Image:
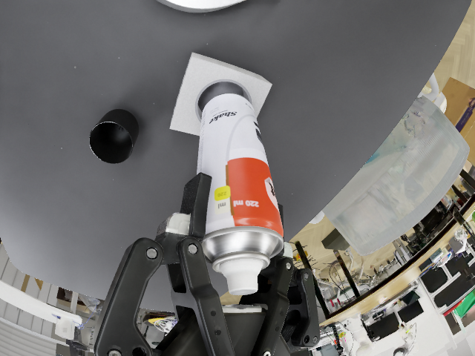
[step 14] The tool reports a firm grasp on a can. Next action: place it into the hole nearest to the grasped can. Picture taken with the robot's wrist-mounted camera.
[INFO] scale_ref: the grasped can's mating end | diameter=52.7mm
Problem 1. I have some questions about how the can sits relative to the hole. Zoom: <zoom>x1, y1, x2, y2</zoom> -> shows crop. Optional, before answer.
<zoom>110, 30, 370, 290</zoom>
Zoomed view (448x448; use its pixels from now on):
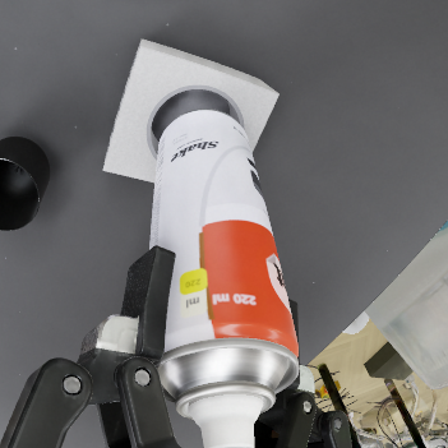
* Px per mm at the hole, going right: 1.7

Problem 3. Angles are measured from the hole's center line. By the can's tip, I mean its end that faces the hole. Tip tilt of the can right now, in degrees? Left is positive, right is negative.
-8°

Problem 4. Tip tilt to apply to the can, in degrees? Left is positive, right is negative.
+8°

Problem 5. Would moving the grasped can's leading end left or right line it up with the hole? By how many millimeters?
Left, 1.0 mm

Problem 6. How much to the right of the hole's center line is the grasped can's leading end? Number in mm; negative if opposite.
1.0

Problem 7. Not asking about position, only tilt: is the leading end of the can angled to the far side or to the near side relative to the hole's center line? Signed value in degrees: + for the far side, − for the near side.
-7

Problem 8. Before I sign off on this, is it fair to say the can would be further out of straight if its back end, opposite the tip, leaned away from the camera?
Yes
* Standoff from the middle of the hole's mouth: 7.1 mm
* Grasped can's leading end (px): [203, 147]
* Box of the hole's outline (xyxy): [150, 89, 239, 172]

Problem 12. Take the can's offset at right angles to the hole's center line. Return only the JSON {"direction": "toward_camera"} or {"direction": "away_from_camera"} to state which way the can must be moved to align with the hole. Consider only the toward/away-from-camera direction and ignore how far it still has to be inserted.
{"direction": "toward_camera"}
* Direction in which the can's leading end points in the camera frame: [-0.08, -0.74, 0.67]
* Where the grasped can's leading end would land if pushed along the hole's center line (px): [202, 143]
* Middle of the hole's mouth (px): [196, 132]
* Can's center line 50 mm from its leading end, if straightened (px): [219, 186]
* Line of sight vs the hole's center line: 21 degrees
